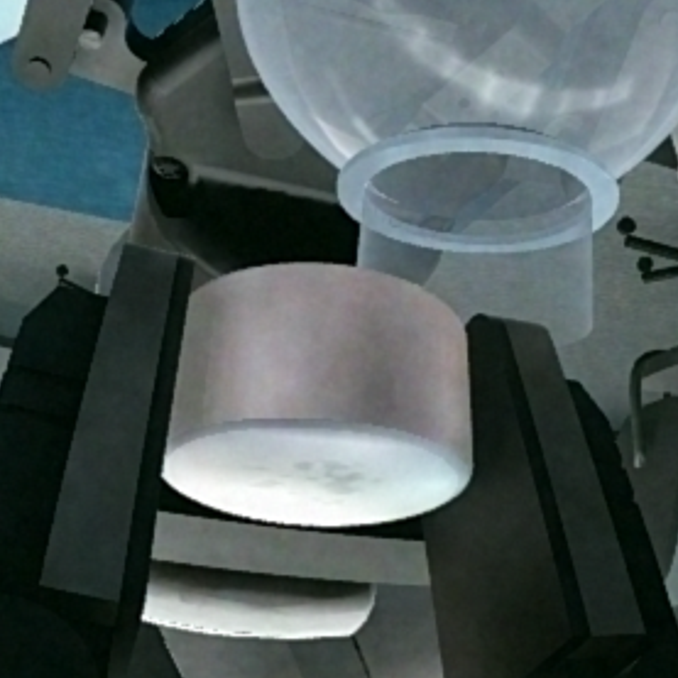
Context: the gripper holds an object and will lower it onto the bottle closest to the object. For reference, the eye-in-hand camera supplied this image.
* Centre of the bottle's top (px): x=477, y=204
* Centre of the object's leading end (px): x=318, y=345
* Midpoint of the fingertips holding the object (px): x=317, y=396
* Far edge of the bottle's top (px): x=463, y=253
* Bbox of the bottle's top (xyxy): [337, 138, 619, 253]
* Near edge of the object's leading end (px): x=308, y=261
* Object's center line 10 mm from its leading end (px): x=313, y=435
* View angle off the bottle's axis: 67°
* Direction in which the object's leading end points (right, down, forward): [0.04, -0.77, 0.64]
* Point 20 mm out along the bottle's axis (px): x=468, y=385
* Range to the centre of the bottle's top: 9.0 cm
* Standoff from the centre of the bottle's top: 17 mm
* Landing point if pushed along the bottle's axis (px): x=335, y=191
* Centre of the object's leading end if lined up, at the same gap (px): x=469, y=358
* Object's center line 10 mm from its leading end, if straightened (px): x=307, y=441
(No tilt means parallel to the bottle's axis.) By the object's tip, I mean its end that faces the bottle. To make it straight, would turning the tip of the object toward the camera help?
Yes
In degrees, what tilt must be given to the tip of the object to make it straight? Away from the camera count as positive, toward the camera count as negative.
-16°
